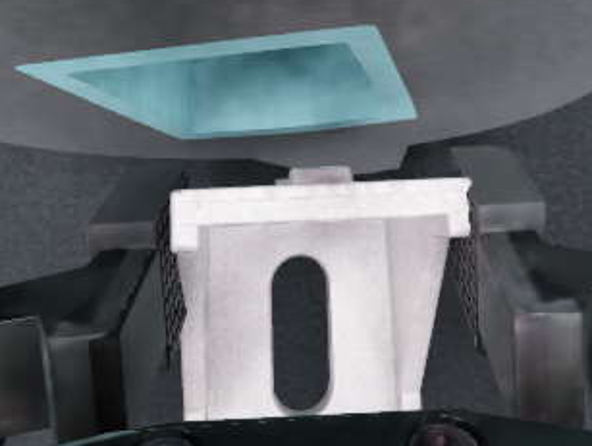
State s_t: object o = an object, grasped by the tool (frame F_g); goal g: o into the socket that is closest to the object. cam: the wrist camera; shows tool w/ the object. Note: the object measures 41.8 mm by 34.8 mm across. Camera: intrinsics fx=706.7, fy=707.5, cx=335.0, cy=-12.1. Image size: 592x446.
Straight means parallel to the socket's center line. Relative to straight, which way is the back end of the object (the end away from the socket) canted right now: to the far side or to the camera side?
Far side

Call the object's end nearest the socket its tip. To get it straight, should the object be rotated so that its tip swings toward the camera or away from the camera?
Away from the camera

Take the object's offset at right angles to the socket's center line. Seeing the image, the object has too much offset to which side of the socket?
The right
